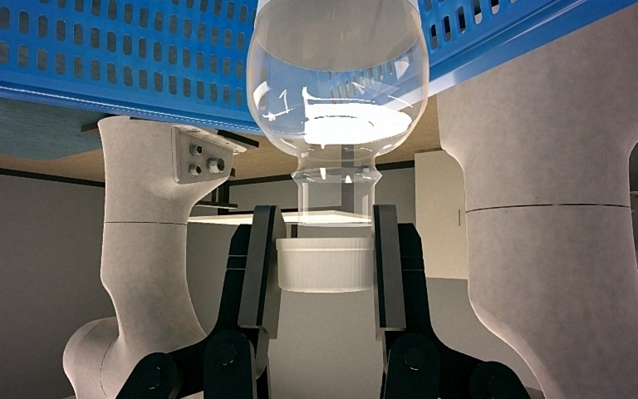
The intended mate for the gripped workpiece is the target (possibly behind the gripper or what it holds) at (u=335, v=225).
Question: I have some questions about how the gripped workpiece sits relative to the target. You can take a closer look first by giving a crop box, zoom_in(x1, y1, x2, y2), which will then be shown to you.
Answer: zoom_in(220, 150, 410, 340)
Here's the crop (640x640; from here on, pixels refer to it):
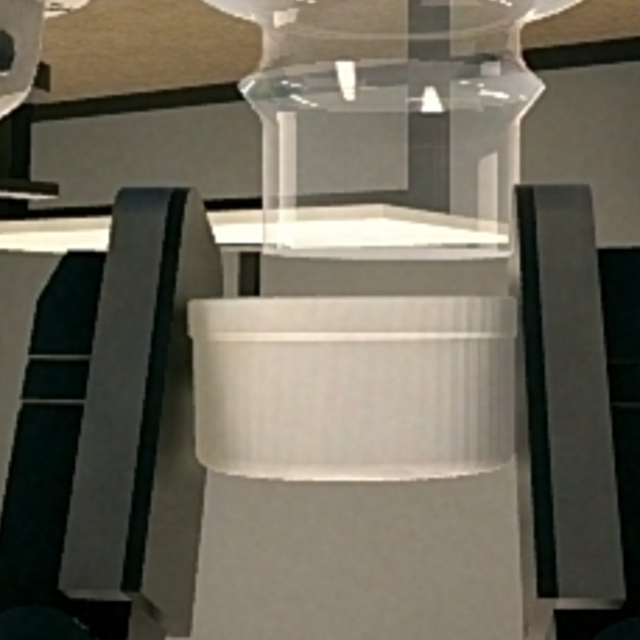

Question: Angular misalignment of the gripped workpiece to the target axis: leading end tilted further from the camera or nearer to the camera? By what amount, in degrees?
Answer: further, 1 deg

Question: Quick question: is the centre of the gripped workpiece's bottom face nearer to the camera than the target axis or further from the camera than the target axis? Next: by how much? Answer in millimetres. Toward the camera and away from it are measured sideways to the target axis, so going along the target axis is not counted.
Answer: Hard to tell from this view: somewhere between 17 mm nearer and 5 mm further. I'd look again from closer, or from another side.

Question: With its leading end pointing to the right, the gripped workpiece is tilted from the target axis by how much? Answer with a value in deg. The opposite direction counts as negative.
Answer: -1

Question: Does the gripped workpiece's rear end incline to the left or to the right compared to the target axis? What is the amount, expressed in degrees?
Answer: right, 1 deg

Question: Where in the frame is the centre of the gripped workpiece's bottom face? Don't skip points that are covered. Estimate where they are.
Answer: x=353, y=299

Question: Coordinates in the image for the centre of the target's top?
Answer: x=389, y=253

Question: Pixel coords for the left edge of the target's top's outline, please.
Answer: x=261, y=252

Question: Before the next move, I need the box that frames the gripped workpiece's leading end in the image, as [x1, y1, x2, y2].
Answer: [188, 295, 518, 303]

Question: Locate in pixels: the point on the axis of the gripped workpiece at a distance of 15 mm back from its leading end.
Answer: x=354, y=464

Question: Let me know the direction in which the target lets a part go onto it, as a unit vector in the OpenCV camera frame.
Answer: [0.01, -0.99, 0.11]

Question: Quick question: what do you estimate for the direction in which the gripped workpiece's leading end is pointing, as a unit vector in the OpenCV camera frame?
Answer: [-0.01, -0.99, 0.12]

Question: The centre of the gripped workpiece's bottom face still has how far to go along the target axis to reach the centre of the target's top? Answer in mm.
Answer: 5 mm

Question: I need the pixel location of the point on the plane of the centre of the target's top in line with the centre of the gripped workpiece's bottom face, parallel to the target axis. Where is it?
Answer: x=353, y=250

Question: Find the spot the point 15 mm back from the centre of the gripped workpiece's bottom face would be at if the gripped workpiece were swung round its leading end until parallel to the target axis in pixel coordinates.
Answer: x=352, y=464

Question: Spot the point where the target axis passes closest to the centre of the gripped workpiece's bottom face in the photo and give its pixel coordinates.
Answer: x=389, y=301

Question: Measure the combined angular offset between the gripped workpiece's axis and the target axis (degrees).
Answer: 1 deg

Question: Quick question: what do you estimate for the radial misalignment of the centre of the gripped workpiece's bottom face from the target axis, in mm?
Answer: 6 mm
